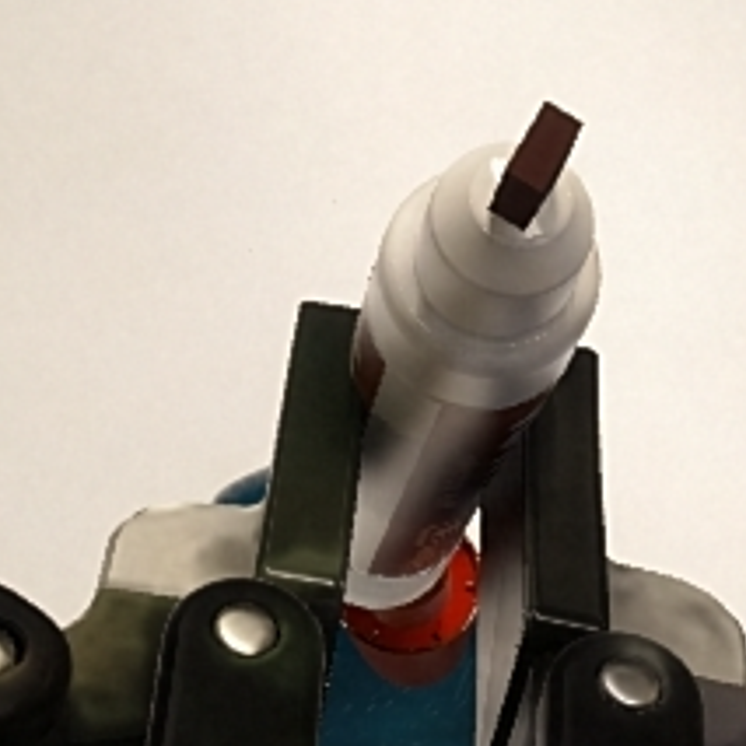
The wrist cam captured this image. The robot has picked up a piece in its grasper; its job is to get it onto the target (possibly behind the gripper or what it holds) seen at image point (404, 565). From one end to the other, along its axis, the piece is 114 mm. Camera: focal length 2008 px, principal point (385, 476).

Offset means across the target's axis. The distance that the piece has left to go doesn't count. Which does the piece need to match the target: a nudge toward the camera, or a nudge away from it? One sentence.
It needs a nudge toward the camera.
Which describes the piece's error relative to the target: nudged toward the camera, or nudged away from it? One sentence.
It's nudged away from the camera.
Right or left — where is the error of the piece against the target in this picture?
Left
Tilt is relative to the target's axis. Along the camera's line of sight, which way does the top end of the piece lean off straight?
Toward the camera
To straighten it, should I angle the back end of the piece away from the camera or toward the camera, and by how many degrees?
Away from the camera, 9 degrees
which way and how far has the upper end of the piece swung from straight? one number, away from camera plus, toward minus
-9°
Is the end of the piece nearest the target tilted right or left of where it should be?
left
